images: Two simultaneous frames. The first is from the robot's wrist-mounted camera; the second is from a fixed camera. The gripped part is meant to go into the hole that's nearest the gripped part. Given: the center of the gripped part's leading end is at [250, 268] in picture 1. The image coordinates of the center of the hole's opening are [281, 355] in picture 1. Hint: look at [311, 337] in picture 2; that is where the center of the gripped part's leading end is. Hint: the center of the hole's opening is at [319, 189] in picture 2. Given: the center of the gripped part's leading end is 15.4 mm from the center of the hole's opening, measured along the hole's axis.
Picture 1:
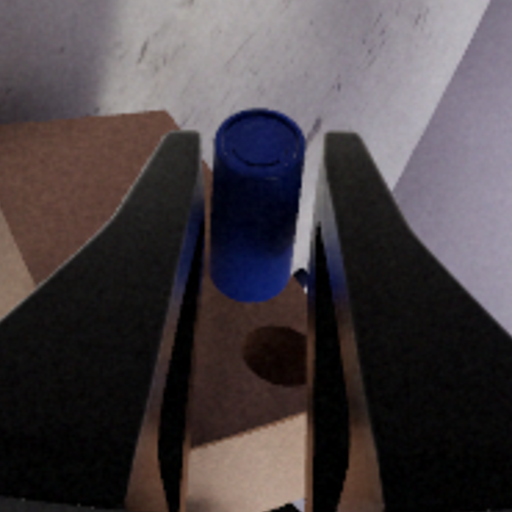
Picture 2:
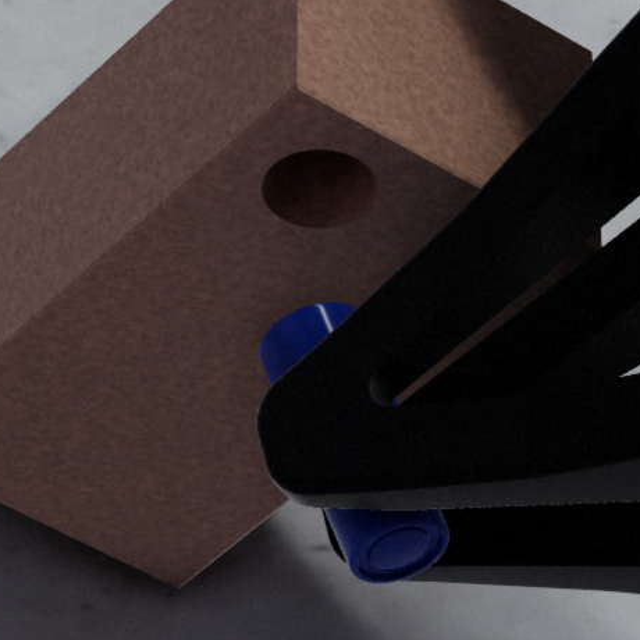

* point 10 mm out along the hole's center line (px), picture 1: [296, 318]
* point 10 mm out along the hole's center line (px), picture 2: [319, 248]
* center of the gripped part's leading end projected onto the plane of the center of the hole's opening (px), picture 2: [311, 245]
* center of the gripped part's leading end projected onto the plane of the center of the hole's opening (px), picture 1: [229, 327]
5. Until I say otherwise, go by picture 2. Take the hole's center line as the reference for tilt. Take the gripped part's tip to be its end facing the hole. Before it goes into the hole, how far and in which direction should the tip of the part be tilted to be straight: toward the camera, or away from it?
4° away from the camera
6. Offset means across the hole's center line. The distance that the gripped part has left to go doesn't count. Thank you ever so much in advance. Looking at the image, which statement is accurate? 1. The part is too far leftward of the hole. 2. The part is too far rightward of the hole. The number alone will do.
1
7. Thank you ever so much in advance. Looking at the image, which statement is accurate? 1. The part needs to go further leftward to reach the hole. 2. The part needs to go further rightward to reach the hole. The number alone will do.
2
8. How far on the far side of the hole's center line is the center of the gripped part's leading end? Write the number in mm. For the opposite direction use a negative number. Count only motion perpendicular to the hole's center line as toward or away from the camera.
10.5
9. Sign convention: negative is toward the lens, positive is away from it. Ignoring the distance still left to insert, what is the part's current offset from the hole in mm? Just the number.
10.5
